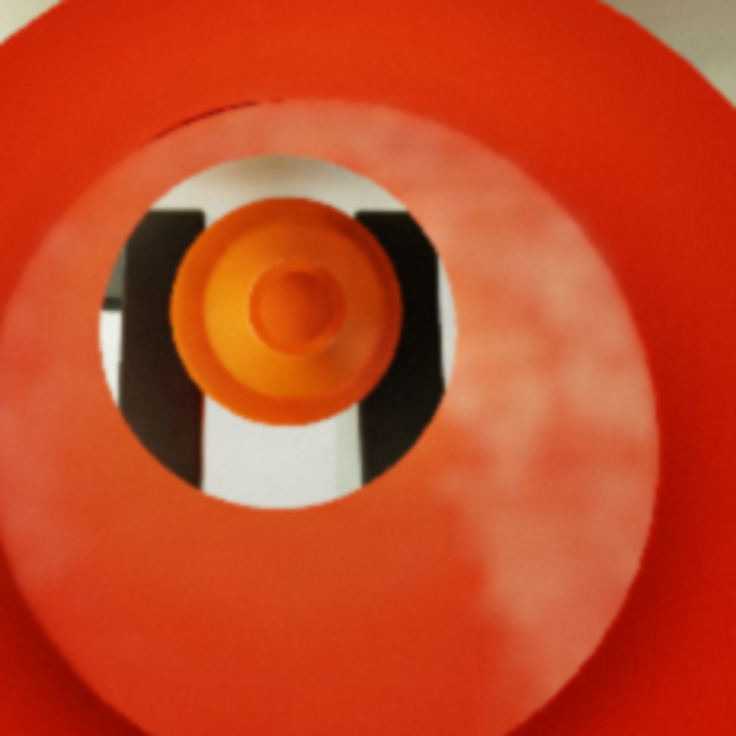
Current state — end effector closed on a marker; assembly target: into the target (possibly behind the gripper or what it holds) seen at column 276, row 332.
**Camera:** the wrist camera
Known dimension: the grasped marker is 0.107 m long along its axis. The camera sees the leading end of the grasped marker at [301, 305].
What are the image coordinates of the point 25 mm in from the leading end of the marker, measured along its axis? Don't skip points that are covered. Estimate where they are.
[281, 312]

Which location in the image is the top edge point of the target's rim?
[277, 154]

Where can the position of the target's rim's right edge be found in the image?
[455, 332]

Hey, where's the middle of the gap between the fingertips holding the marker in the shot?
[271, 255]

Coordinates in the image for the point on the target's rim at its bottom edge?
[276, 508]

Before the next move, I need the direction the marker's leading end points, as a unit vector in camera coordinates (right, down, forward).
[-0.03, -0.03, -1.00]

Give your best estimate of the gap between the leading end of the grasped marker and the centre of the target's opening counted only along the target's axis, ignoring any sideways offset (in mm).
25.0

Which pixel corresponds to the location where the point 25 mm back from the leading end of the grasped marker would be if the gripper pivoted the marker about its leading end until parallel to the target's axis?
[286, 290]

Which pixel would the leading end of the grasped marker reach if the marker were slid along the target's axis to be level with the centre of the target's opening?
[337, 342]

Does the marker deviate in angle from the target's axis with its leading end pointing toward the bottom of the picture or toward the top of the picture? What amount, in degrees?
4.1° up

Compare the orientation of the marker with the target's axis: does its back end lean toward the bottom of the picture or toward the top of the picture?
down

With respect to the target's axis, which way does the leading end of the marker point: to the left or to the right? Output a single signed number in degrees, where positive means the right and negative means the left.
0.8

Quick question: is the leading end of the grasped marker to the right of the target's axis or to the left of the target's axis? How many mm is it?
2.1 mm right

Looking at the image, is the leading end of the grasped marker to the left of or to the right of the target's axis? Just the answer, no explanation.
right

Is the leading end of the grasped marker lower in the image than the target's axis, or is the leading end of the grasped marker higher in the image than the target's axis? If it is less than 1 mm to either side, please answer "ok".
ok
